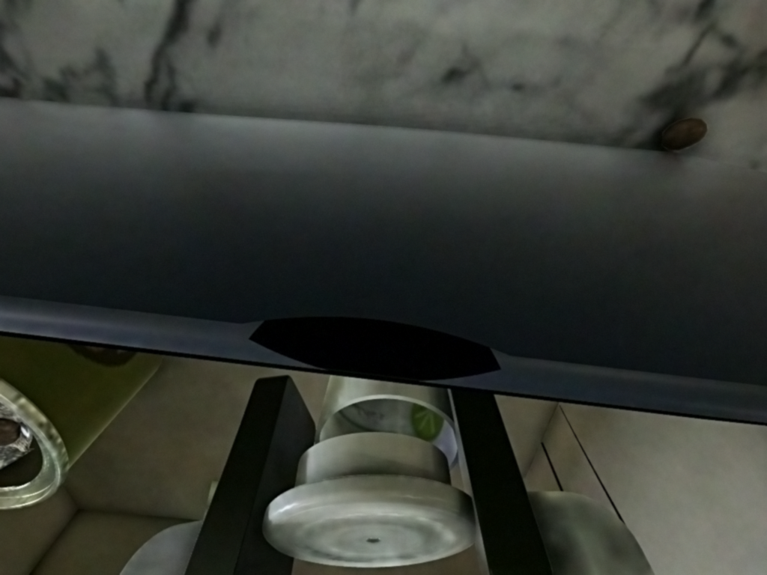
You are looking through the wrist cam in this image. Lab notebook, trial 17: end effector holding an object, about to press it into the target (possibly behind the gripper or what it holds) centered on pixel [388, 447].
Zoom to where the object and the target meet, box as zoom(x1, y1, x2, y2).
zoom(240, 285, 530, 575)
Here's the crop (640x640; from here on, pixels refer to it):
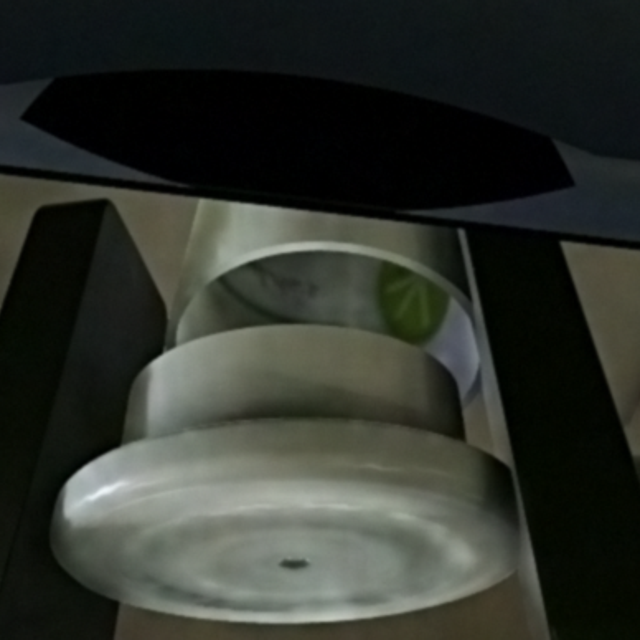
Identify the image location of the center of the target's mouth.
[326, 357]
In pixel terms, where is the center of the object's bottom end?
[295, 406]
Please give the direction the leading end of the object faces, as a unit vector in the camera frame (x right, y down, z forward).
[-0.02, -0.64, 0.77]
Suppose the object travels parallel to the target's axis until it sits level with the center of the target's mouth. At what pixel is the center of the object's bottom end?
[299, 343]
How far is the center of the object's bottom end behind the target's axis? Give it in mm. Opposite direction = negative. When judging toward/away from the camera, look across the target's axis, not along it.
-2
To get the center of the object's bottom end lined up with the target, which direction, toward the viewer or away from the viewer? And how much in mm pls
away, 2 mm
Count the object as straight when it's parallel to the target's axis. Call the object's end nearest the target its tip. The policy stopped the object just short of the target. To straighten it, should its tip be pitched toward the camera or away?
Its tip should be pitched away from the camera.
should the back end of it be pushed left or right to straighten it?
left
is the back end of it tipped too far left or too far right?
right
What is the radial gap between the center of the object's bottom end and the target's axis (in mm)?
3 mm
